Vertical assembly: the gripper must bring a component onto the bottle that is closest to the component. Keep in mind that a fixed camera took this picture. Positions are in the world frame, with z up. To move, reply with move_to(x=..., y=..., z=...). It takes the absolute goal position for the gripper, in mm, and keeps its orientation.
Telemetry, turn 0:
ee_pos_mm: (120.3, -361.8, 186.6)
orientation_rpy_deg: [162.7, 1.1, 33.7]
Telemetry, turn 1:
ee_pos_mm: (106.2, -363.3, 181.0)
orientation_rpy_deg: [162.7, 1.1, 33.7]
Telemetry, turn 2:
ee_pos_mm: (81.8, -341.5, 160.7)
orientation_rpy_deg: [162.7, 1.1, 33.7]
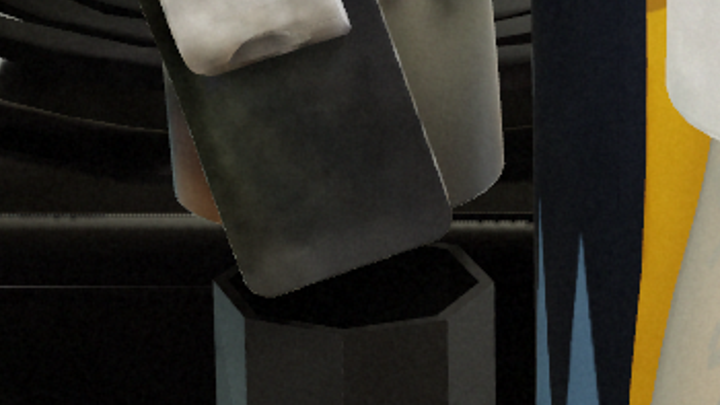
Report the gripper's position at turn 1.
(106.2, -363.3, 181.0)
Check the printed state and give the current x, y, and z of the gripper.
(81.8, -341.5, 160.7)
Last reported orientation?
[162.7, 1.1, 33.7]
